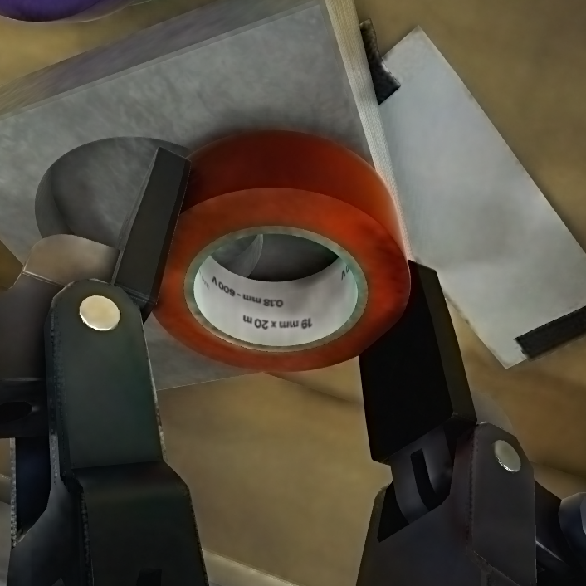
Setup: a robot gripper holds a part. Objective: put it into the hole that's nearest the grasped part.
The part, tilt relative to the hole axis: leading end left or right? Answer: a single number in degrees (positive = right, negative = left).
-1

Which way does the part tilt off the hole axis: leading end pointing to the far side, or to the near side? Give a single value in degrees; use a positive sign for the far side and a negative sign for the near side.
0

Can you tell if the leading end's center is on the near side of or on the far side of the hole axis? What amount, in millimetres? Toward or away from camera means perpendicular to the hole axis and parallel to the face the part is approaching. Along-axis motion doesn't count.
Near side, 11.4 mm

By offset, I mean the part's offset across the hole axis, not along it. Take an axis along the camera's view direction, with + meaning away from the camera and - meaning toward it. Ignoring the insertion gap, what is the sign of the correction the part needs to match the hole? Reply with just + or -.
+

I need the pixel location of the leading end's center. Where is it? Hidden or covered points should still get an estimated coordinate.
(274, 231)

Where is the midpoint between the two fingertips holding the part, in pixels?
(282, 231)

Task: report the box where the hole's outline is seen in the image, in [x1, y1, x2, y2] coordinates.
[34, 136, 262, 305]

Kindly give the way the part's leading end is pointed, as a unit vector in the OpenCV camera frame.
[0.05, -0.67, 0.74]

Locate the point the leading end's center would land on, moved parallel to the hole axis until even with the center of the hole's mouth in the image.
(274, 216)

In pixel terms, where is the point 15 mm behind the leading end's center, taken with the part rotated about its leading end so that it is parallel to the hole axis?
(272, 281)

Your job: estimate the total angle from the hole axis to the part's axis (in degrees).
1°
